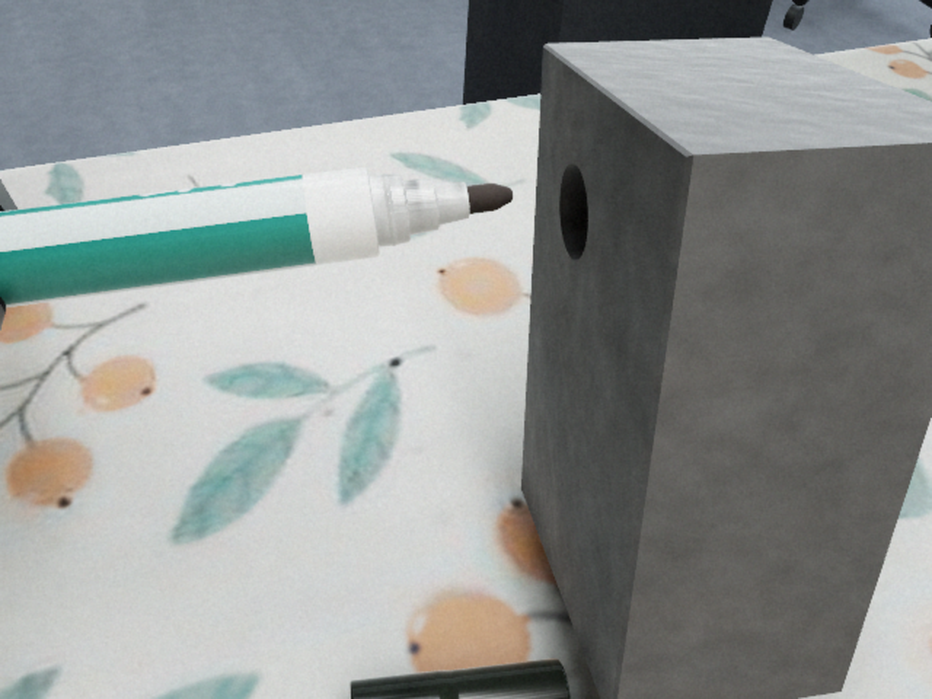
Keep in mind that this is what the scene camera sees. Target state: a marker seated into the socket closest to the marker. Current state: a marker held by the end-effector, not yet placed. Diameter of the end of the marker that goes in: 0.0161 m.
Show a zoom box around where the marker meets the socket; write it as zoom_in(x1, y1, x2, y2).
zoom_in(80, 0, 630, 550)
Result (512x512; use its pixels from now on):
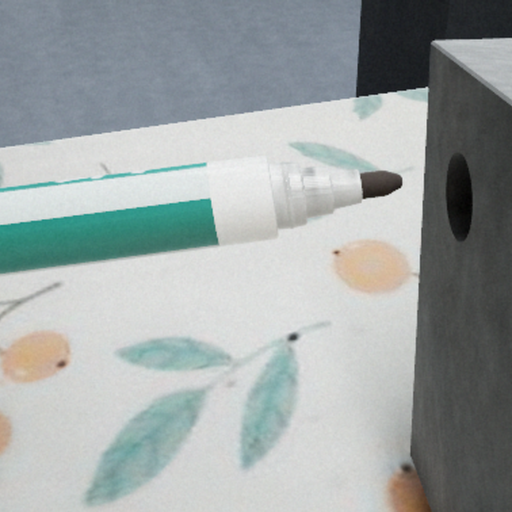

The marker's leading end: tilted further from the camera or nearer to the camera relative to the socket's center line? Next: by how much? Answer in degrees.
Nearer, 2.9°
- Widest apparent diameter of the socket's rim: 91 px
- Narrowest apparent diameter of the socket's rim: 26 px
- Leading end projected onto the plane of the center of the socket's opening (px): (456, 177)

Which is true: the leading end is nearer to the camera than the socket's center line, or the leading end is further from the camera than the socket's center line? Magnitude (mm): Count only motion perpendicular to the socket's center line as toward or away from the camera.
Further, 1 mm

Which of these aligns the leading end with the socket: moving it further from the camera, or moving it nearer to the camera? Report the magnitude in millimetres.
Nearer, 1 mm
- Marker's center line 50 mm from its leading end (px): (145, 213)

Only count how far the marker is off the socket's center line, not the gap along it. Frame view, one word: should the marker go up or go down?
down

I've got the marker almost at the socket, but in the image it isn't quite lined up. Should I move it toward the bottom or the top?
bottom
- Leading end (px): (402, 180)
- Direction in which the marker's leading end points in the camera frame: [0.98, -0.14, 0.10]

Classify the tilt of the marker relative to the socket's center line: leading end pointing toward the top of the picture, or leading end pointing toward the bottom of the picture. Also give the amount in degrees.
Up, 4.0°

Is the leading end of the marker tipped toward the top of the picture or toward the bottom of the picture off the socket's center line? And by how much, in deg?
Up, 4.0°
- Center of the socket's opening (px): (458, 197)

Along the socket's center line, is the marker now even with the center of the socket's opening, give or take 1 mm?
No
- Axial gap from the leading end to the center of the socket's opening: 11 mm
